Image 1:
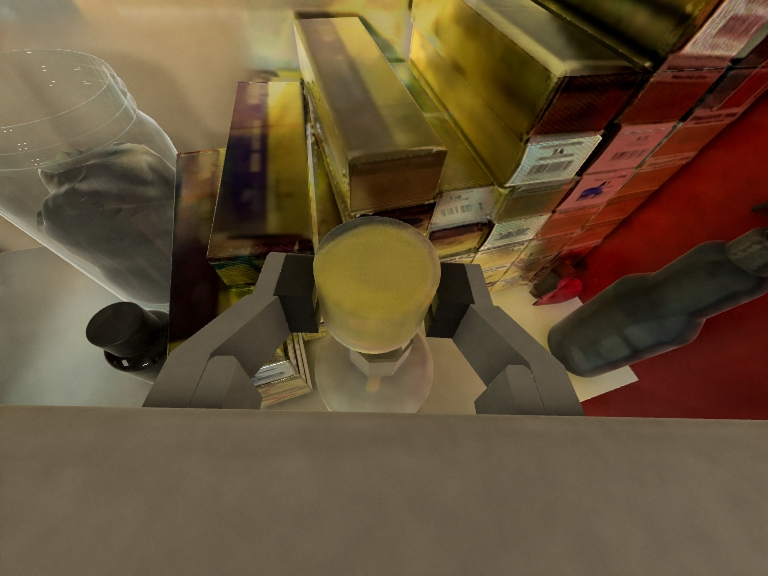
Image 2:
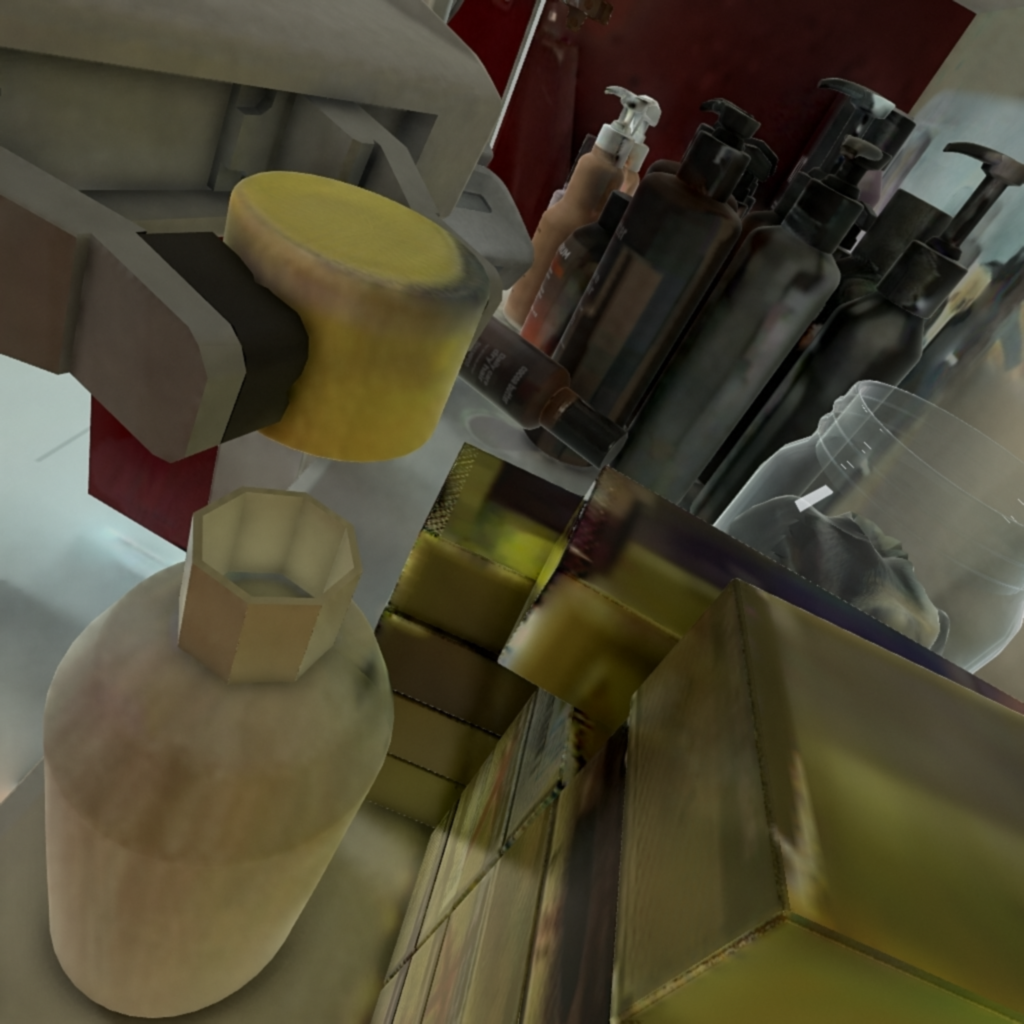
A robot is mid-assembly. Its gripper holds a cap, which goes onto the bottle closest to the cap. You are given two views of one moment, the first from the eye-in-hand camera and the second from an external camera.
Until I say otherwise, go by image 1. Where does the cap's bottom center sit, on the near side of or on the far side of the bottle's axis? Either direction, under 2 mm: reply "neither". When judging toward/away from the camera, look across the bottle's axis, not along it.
near side
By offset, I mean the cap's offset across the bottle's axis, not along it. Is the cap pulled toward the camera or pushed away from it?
pulled
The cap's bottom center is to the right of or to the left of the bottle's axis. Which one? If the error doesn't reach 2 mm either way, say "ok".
left
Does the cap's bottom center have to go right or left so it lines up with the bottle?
right
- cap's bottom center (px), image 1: (373, 305)
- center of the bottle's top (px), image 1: (381, 331)
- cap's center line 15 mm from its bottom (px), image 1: (375, 280)
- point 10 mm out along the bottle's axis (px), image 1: (383, 321)
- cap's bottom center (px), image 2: (326, 391)
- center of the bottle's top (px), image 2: (279, 542)
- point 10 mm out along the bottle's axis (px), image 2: (291, 498)
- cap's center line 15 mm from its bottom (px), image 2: (352, 301)
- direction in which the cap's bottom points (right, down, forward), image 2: [-0.40, 0.71, 0.58]
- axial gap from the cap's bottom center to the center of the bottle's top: 27.4 mm
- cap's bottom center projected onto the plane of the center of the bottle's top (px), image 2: (289, 522)
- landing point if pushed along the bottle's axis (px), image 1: (369, 336)
